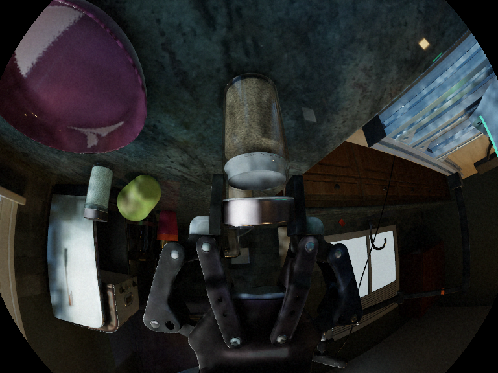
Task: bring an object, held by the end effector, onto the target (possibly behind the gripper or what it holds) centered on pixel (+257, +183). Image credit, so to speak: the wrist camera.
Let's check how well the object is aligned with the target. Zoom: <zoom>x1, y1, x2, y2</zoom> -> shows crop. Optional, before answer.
<zoom>220, 140, 350, 270</zoom>
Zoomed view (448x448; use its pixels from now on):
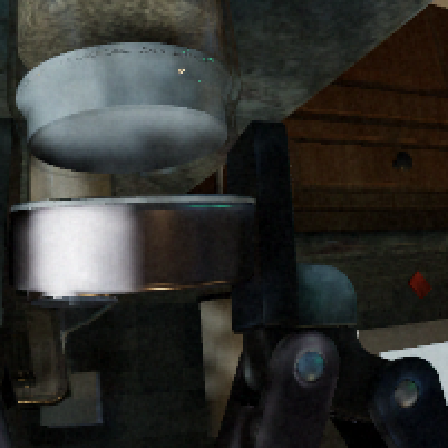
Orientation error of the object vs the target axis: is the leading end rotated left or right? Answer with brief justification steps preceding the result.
Leading end at [132, 203]
10 mm back along its center line: [134, 258]
If it were straight, that would be at [135, 257]
The difference has a component of 1.5 px left
At about 5.55 px/mm, that's 1.5 / 5.55 = 0.3 mm
Its tail end leans asin(0.3 / 10) = 2° that way, so its leading end points right
Final answer: Right
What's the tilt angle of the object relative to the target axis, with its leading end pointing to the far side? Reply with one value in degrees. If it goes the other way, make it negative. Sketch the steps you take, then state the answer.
If it were straight, the object would be seen about 76° from end-on
It's seen about 87° from end-on
Its tail end leans 87 - 76 = 11° to the far side, so its leading end points to the near side
Final answer: -11
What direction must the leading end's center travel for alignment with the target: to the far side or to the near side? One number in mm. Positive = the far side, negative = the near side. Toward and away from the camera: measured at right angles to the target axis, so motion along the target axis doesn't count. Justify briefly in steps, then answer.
Leading end at [132, 203], target at [128, 149]
Gap along the axis ≈ 9.3 mm
Pushed straight on, it lands at [129, 155]
Its miss has a component of 5.4 px to the far side
Scale that way ≈ 1.73 px/mm
Offset = 5.4 / 1.73 = 3.1 mm
Final answer: -3.1
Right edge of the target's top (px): [238, 143]
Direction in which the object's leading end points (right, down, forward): [-0.03, -0.99, 0.12]
